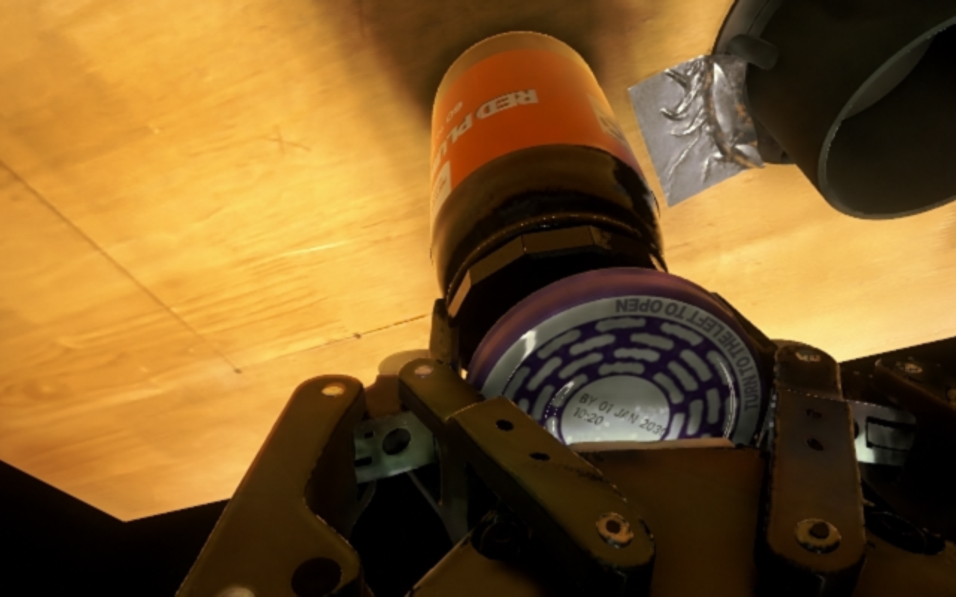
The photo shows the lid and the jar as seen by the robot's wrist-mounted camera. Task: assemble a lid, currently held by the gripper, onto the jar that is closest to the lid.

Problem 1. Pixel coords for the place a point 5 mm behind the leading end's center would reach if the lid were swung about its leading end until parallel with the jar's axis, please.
(611, 418)
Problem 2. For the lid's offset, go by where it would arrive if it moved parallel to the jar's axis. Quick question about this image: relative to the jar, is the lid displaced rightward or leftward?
It's displaced rightward.
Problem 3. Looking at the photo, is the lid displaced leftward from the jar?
No
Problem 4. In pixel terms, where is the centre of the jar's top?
(563, 333)
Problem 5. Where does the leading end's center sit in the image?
(606, 400)
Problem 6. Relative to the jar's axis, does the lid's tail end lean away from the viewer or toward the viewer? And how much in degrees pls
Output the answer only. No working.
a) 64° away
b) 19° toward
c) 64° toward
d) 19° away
b
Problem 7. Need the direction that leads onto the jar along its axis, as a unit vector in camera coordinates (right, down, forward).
[-0.05, -0.70, 0.71]
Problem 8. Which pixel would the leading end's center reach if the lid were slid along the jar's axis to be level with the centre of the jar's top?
(587, 328)
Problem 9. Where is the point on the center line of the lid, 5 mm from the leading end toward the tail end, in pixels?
(612, 413)
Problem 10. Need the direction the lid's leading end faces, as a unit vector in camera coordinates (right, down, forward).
[-0.03, -0.43, 0.90]
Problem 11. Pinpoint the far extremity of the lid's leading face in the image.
(632, 501)
